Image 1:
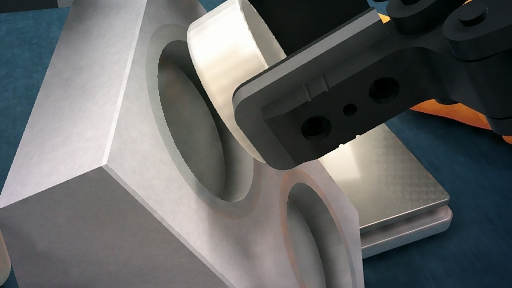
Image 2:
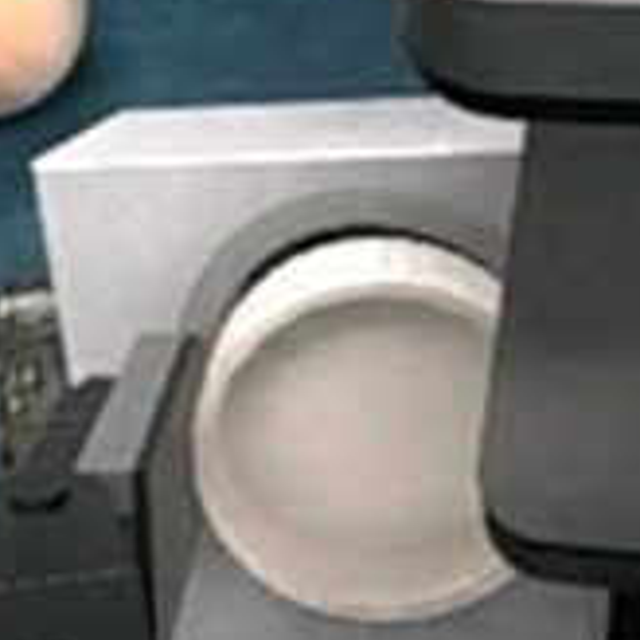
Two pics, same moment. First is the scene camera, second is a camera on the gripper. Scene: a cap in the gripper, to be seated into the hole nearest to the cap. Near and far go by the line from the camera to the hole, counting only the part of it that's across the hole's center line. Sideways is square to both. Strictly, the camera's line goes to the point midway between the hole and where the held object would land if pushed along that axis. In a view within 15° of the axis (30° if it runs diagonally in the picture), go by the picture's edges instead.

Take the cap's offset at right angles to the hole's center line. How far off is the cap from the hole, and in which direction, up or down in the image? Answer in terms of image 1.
3.9 mm up

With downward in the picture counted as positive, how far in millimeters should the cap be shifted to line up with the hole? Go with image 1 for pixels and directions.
+3.9 mm

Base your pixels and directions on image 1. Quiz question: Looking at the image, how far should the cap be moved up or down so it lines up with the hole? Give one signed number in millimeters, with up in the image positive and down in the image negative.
-3.9 mm

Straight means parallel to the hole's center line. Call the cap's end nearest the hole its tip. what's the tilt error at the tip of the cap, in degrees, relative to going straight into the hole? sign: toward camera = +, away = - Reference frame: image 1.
+10.3°

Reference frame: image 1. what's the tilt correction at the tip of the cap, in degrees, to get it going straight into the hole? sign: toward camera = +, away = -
-10.3°

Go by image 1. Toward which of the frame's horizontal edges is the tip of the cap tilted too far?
Toward the bottom edge

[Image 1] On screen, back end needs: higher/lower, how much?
Lower, 6.6°

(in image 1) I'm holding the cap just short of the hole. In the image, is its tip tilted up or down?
Down
